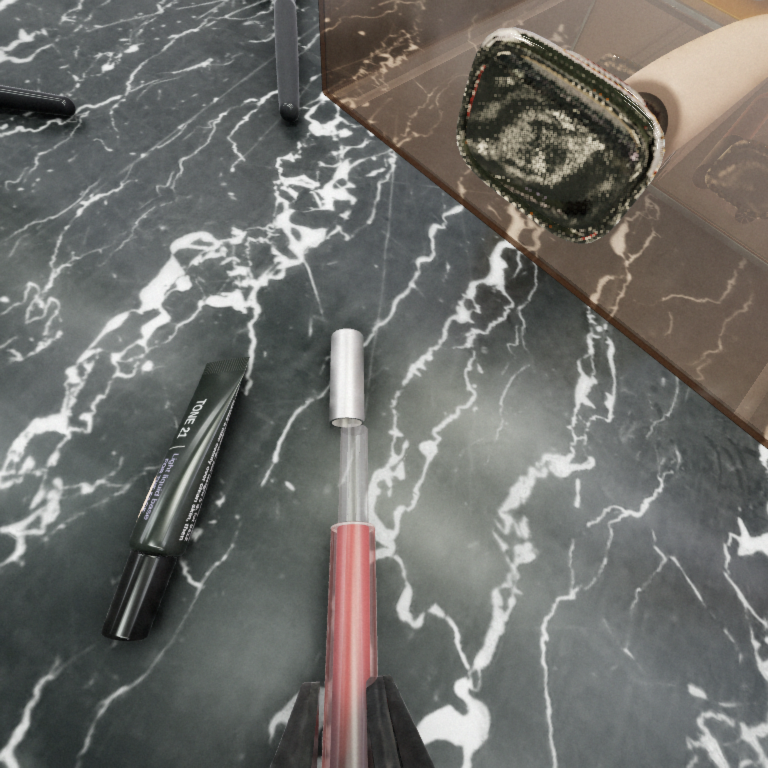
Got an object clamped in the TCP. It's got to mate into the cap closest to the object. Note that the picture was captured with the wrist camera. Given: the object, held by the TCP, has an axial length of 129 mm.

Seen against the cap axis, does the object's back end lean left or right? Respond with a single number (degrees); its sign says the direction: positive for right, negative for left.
-0.7
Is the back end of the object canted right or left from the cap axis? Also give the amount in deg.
0.7° left
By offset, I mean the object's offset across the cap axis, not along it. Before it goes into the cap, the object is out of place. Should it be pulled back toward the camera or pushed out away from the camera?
Pushed out
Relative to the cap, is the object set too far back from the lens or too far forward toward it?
Too far forward toward the lens, 2.4 mm.
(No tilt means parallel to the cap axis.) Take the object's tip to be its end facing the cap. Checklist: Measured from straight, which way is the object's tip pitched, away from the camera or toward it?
The tip is pitched 9.6° away from the camera.
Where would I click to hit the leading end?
(354, 429)
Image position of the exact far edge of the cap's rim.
(346, 427)
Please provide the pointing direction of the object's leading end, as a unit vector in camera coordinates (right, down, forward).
[-0.03, -0.84, 0.54]
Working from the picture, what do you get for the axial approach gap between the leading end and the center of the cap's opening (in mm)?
3.5
